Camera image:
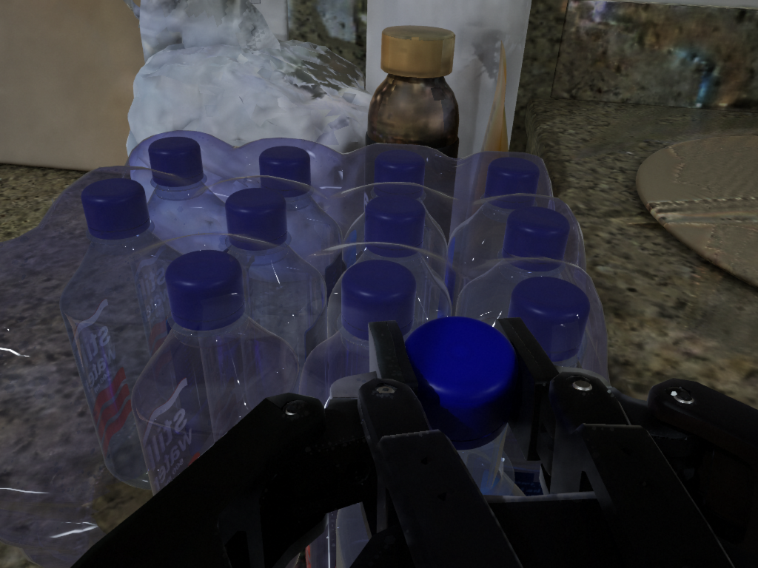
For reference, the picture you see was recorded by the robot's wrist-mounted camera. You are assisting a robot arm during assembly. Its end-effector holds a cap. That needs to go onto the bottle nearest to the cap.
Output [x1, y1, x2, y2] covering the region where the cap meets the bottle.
[350, 320, 520, 490]
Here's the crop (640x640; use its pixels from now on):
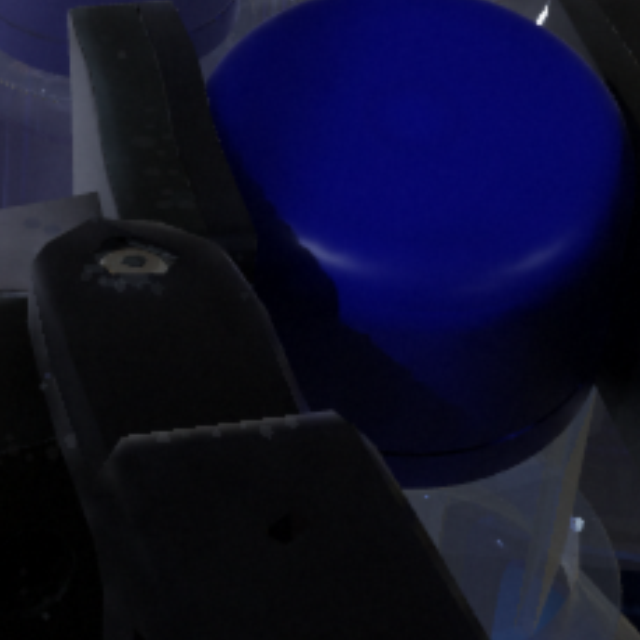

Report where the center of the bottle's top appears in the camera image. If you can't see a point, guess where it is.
(429, 378)

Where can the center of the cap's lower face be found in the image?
(391, 314)

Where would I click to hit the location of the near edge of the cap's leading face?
(365, 488)

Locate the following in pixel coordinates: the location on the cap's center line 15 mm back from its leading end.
(407, 173)

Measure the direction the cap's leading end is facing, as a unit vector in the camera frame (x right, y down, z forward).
[0.01, 0.76, 0.65]

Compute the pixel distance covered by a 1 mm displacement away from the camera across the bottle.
9.8

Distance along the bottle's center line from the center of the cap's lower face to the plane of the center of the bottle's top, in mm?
6 mm

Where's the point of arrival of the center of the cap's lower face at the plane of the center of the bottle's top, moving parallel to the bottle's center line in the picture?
(383, 374)

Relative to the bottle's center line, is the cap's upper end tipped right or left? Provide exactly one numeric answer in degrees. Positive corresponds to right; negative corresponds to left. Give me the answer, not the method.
-1

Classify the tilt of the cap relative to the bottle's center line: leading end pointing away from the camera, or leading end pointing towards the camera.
away

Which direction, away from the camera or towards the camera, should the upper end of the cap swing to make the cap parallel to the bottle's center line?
away
